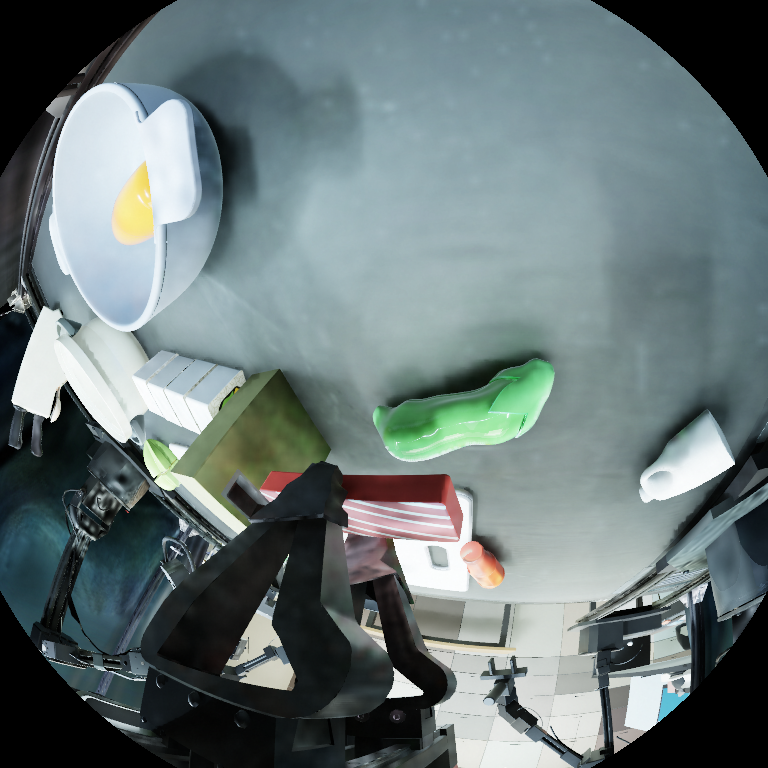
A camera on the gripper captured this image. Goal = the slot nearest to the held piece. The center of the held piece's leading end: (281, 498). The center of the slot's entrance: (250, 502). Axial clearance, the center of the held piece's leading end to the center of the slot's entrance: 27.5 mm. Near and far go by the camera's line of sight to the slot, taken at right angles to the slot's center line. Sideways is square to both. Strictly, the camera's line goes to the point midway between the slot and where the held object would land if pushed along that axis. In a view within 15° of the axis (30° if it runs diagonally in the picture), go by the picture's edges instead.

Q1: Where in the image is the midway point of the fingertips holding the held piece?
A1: (346, 491)
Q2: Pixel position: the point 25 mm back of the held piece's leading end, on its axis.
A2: (324, 504)
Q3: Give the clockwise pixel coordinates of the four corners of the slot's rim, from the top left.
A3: (240, 474), (272, 507), (260, 527), (226, 495)
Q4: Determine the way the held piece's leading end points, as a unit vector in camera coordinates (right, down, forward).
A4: [-0.89, 0.13, 0.44]
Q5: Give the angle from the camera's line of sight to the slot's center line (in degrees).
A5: 40
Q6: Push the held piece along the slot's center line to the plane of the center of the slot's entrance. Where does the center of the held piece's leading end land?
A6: (243, 491)
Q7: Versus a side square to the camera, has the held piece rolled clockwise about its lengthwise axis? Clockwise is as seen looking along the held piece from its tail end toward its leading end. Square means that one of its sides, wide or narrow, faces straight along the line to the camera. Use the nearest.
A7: yes
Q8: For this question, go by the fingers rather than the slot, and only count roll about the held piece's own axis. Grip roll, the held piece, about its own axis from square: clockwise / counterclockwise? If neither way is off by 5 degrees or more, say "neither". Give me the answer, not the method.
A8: neither
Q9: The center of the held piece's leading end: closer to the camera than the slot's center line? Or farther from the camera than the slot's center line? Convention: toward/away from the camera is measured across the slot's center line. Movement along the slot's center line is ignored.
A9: closer
